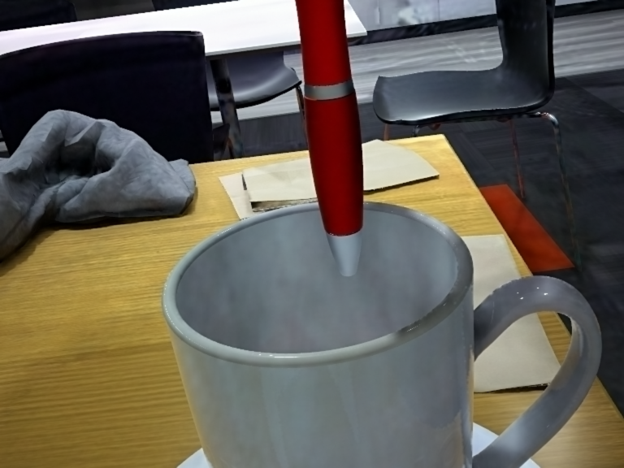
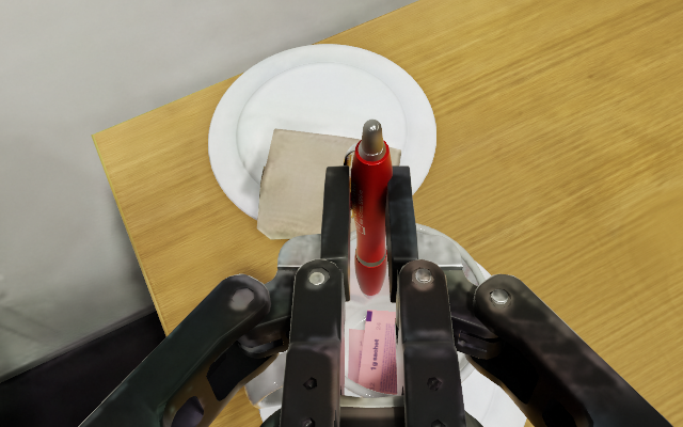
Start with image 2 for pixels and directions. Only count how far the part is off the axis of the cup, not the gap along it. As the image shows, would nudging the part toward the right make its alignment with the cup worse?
No

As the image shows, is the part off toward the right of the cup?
No

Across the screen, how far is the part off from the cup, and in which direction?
13 mm to the left

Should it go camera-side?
Yes.

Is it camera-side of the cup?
No.
